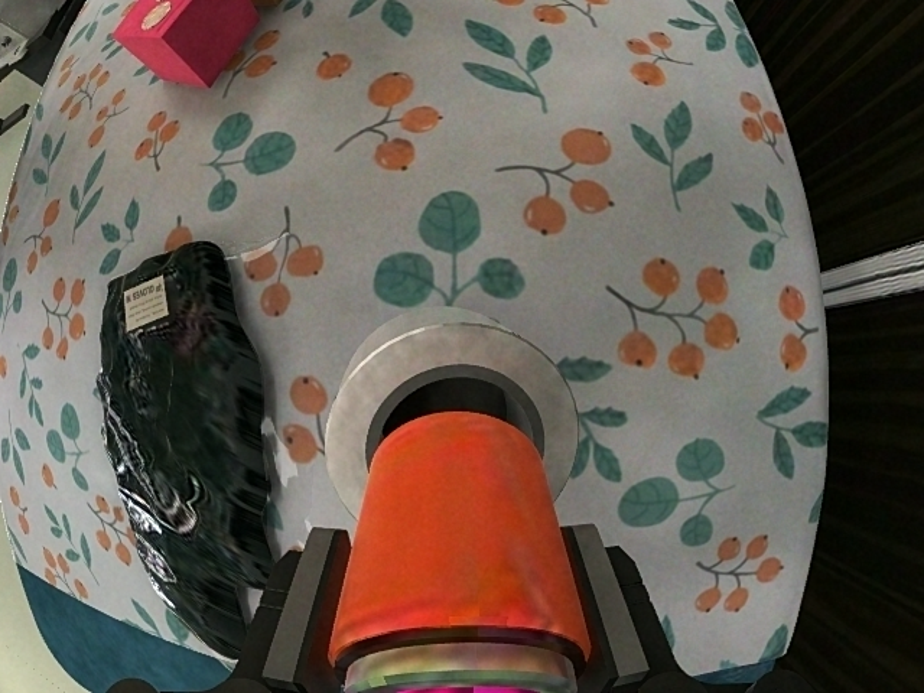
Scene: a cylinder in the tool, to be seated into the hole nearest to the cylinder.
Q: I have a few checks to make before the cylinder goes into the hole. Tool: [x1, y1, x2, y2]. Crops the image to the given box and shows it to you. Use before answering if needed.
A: [220, 183, 730, 693]
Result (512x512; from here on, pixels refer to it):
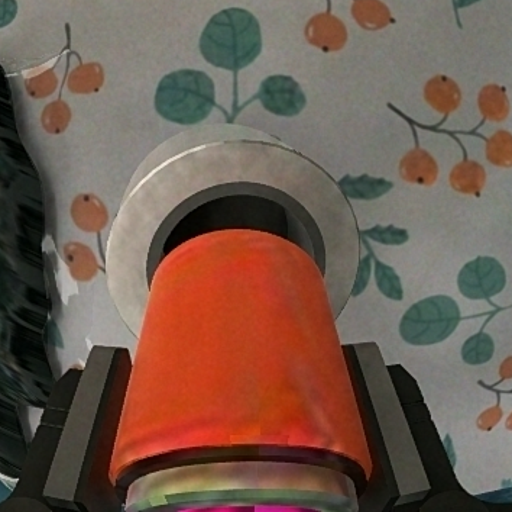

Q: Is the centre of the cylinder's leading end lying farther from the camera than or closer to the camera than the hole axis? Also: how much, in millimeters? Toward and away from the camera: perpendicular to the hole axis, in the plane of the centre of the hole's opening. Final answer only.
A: 3.6 mm closer

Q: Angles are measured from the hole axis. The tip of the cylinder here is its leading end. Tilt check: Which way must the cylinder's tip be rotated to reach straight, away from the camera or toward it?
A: The tip must be rotated 11.5° away from the camera.

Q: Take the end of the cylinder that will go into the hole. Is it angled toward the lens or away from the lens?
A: Toward the lens
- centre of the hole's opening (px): [238, 272]
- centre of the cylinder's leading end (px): [238, 299]
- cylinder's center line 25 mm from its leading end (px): [240, 380]
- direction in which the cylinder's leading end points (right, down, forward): [-0.03, -0.43, 0.90]
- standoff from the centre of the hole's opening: 20.9 mm
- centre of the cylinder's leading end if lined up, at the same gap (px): [251, 307]
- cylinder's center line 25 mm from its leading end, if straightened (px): [257, 359]
